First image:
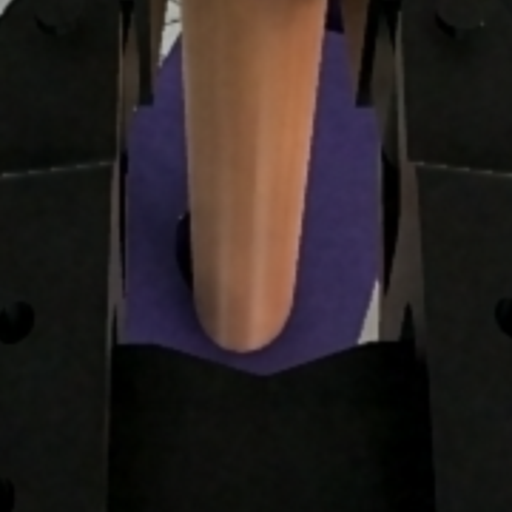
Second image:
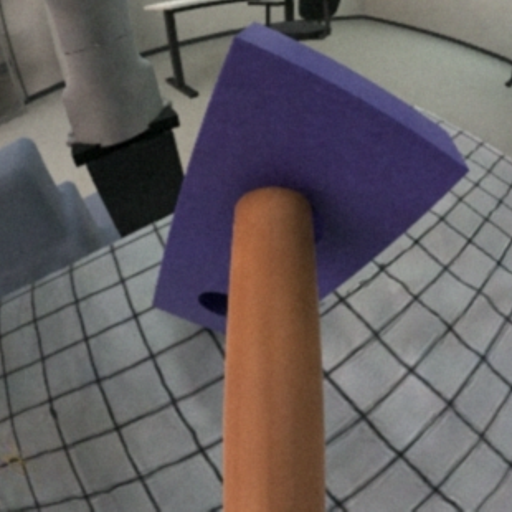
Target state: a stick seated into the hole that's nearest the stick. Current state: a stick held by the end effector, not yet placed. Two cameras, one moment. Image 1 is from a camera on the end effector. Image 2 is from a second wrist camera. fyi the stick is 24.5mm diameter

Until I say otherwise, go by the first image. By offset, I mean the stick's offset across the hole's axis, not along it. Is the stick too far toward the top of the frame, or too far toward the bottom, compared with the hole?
Too far toward the bottom
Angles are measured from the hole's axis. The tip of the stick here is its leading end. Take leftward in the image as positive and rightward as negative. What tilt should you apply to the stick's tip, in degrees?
9°
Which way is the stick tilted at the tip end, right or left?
Right
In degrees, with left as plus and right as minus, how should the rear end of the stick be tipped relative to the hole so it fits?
-9°
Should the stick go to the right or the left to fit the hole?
It should go to the left.
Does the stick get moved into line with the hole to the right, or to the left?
left
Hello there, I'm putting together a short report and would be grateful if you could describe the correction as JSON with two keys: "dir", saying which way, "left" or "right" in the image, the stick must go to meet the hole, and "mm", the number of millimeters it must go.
{"dir": "left", "mm": 3.4}
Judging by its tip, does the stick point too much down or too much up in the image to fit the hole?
down
